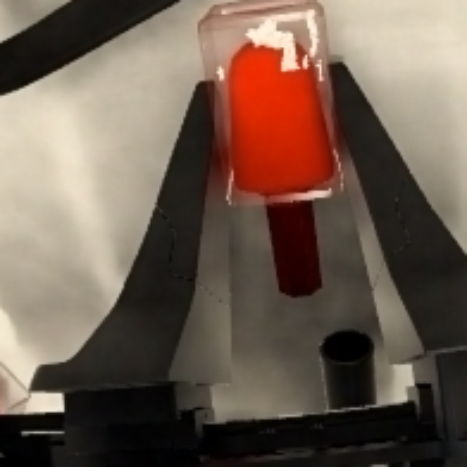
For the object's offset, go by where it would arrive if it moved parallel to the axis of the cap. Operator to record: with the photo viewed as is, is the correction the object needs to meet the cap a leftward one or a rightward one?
Rightward

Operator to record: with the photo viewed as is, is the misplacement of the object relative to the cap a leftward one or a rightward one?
Leftward
